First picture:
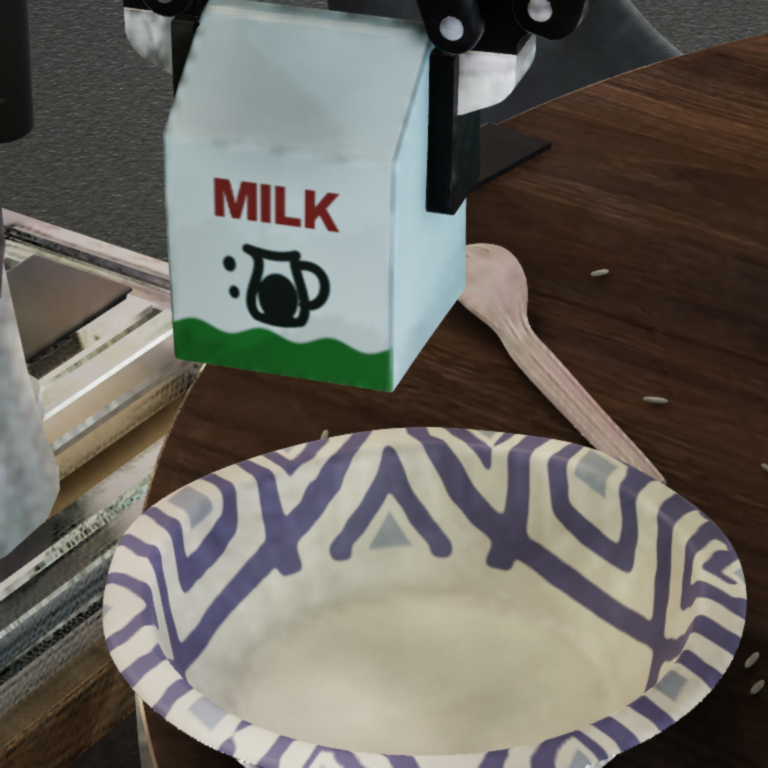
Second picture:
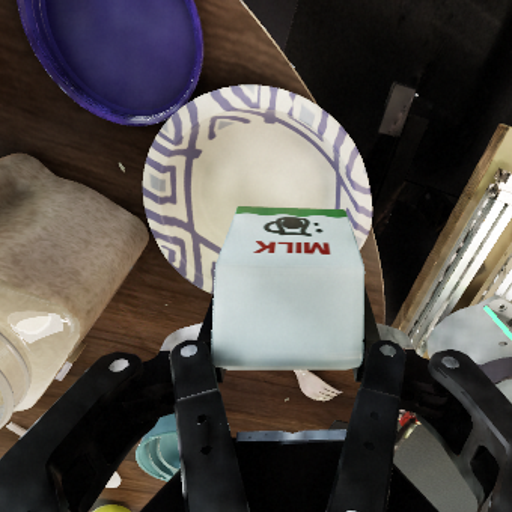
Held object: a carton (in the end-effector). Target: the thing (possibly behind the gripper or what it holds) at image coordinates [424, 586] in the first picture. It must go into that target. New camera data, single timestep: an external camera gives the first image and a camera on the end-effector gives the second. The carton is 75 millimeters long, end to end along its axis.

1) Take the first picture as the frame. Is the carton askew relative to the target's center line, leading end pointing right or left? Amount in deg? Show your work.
Leading end at (322, 326)
50 mm back along its center line: (318, 120)
If it were straight, that would be at (317, 121)
The difference has a component of 1.2 px right
At about 4.7 px/mm, that's 1.2 / 4.7 = 0.3 mm
Its tail end leans asin(0.3 / 50) = 0° that way
So: 0°

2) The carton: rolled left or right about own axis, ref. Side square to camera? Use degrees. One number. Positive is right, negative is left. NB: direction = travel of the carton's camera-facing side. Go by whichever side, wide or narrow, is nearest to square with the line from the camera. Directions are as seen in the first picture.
-21
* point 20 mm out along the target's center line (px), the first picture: (424, 514)
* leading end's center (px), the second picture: (291, 254)
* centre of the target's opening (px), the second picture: (260, 216)
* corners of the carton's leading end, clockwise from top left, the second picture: (237, 204), (345, 208), (335, 295), (243, 294)
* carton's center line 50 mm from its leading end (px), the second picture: (290, 314)
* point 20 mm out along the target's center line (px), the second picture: (258, 228)
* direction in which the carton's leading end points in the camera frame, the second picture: [-0.05, -0.58, 0.81]
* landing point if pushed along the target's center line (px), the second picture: (291, 204)
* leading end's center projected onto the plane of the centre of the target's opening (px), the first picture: (328, 591)

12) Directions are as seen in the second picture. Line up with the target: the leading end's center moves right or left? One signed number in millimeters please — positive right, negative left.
-19.7
